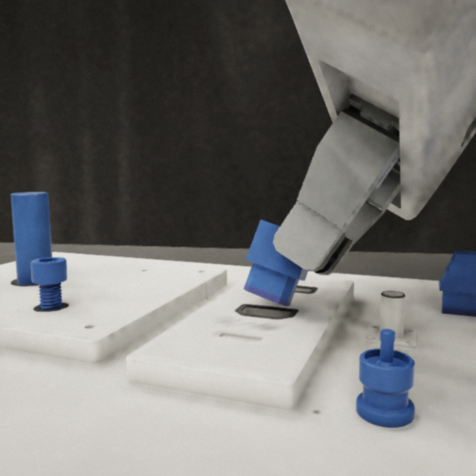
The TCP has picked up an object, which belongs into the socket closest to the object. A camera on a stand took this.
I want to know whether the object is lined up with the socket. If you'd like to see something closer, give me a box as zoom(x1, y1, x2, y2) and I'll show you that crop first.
zoom(210, 250, 310, 350)
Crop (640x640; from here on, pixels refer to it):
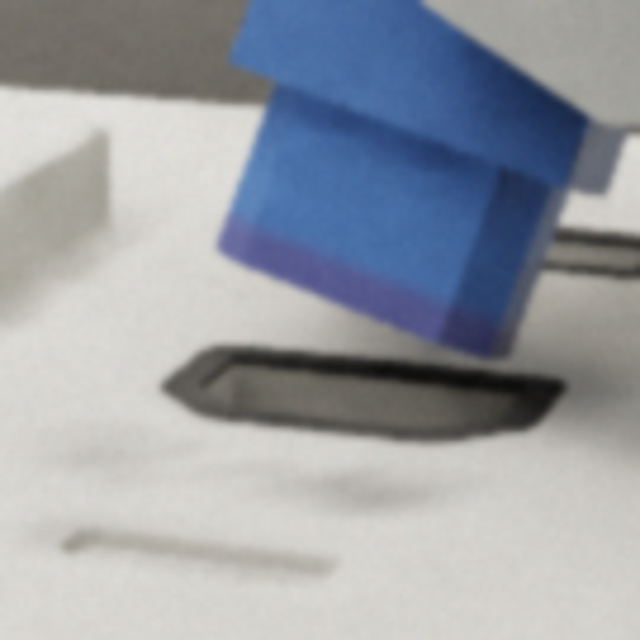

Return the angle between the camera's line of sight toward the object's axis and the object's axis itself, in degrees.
85°

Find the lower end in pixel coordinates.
[354, 305]

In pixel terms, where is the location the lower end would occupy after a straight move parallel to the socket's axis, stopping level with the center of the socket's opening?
[354, 391]

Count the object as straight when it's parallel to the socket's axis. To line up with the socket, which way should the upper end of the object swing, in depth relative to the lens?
Toward the lens

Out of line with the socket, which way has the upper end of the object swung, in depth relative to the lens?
Away from the lens

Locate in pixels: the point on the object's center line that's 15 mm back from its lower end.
[442, 66]

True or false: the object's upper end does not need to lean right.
true

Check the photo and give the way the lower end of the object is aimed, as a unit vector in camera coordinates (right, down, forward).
[-0.35, 0.94, -0.01]

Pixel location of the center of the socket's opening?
[355, 394]
